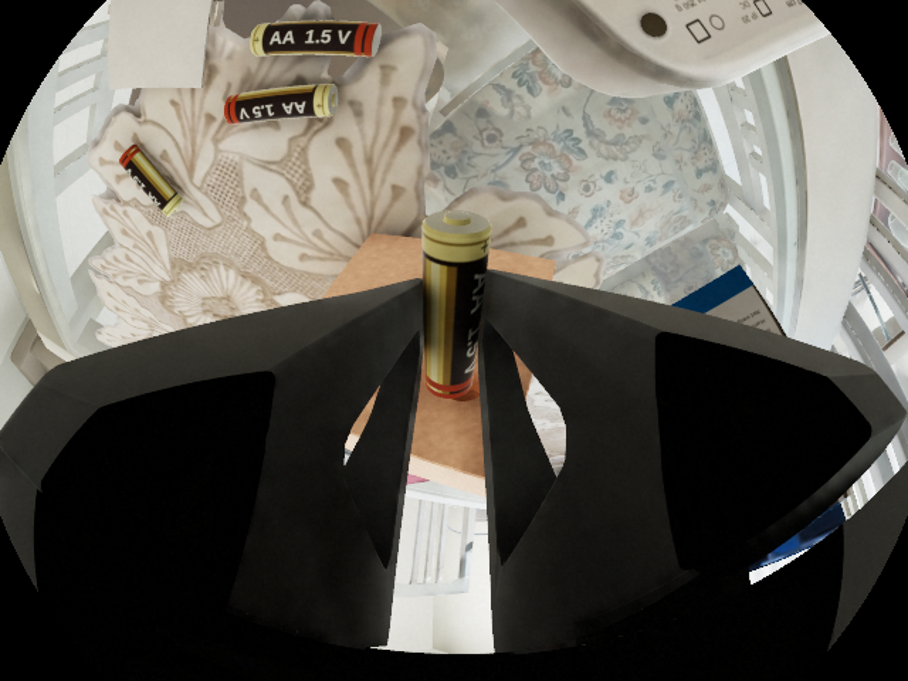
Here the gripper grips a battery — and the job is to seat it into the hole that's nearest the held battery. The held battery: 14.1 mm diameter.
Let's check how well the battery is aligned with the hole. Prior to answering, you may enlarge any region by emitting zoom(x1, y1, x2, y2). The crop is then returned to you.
zoom(330, 170, 650, 490)
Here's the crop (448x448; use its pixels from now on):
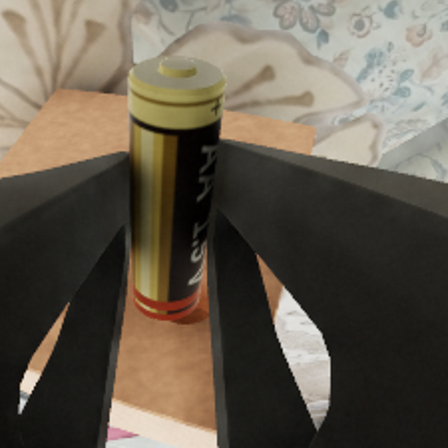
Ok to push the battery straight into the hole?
Not yet. Tilt the battery's rear end 8.6° left and 10.7° closer to the camera, pivoting on its leading end. Move the battery 4.7 mm right and 6.3 mm farther from the camera. Then slide it straight in.
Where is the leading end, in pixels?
(165, 296)
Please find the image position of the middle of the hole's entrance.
(186, 293)
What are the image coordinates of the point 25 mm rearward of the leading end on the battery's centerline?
(170, 201)
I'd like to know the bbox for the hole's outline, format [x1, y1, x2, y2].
[152, 265, 220, 324]
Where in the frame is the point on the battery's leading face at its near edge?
(169, 323)
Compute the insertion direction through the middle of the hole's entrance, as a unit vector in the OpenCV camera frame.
[0.08, 0.59, 0.81]
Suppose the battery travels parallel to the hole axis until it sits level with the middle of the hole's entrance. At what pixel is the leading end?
(169, 320)
